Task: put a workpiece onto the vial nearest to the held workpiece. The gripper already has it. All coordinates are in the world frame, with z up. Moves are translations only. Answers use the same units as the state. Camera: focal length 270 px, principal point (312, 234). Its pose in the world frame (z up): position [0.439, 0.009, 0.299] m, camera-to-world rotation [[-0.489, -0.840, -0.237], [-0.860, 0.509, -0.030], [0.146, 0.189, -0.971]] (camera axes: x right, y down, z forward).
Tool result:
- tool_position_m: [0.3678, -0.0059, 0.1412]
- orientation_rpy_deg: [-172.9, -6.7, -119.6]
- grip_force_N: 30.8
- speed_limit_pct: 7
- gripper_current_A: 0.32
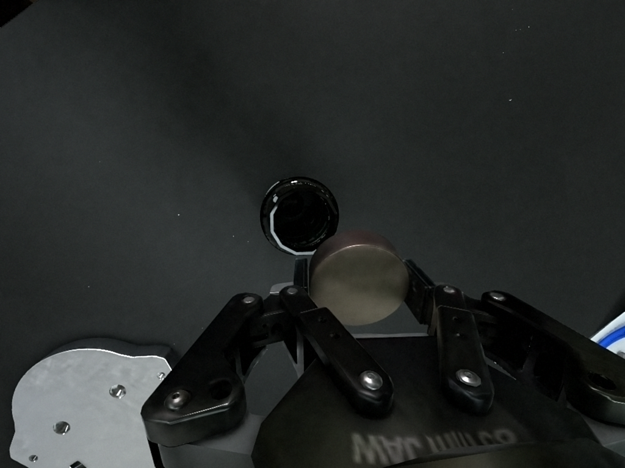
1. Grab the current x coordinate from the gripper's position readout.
0.3678 m
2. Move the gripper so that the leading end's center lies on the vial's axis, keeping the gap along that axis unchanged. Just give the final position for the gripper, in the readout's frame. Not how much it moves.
[0.4014, 0.0044, 0.1412]
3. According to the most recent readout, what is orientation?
[-172.9, -6.7, -119.6]
